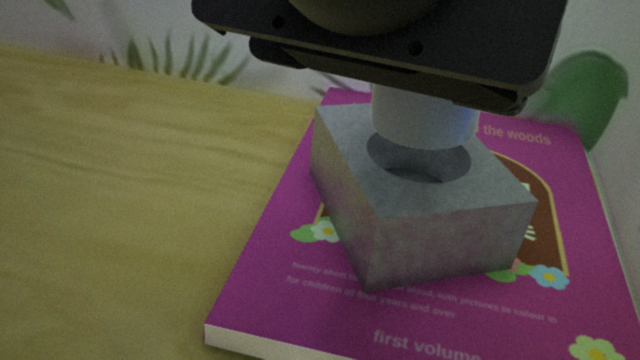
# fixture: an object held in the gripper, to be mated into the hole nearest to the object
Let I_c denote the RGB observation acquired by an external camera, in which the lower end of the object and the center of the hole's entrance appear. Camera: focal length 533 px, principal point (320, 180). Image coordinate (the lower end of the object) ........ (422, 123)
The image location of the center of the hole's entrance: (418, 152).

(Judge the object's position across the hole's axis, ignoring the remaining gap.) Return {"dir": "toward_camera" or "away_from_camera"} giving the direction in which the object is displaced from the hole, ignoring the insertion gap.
{"dir": "away_from_camera"}
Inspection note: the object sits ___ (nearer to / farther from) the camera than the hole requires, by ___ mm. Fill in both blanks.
Farther from, 3 mm
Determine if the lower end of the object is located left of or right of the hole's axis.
Left
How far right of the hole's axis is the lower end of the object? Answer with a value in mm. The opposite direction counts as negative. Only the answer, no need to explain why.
-1
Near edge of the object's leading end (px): (416, 150)
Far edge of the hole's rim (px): (424, 128)
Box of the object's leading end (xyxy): [370, 99, 476, 151]
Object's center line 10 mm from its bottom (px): (425, 103)
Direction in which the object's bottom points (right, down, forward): [-0.01, 0.81, 0.58]
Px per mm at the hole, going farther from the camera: 1.1
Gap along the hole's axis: 14 mm
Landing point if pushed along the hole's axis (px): (416, 148)
